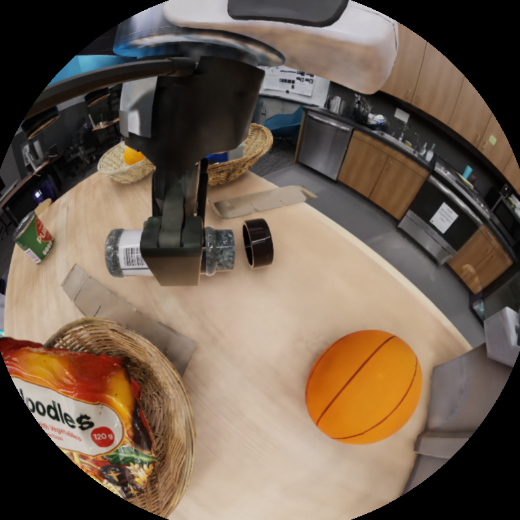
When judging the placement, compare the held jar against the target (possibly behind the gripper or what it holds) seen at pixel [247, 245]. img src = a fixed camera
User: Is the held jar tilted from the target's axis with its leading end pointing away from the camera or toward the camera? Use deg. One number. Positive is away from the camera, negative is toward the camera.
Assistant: 7

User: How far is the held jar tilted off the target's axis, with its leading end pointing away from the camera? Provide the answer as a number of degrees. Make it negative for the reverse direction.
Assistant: 7

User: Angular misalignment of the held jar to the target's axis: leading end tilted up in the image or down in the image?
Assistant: Down

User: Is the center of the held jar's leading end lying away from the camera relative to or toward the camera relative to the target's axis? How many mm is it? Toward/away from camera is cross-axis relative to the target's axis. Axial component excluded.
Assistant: Can't tell exactly from this view: probably between 3.0 mm toward and 24.0 mm away. I'd look again from closer, or from another side.

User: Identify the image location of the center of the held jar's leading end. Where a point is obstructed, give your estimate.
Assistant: [230, 250]

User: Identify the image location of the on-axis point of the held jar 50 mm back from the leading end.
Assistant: [180, 251]

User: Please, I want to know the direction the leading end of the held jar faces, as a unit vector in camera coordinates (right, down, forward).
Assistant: [0.94, -0.03, 0.33]

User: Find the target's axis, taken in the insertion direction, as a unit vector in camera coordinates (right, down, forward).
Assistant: [0.96, -0.19, 0.20]

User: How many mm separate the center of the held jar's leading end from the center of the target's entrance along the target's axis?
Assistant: 17.5 mm

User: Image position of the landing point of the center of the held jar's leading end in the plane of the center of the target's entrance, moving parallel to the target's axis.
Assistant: [247, 246]

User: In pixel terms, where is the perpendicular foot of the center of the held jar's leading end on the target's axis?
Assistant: [230, 248]

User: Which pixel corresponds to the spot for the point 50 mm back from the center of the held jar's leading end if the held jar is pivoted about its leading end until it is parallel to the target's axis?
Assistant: [182, 259]
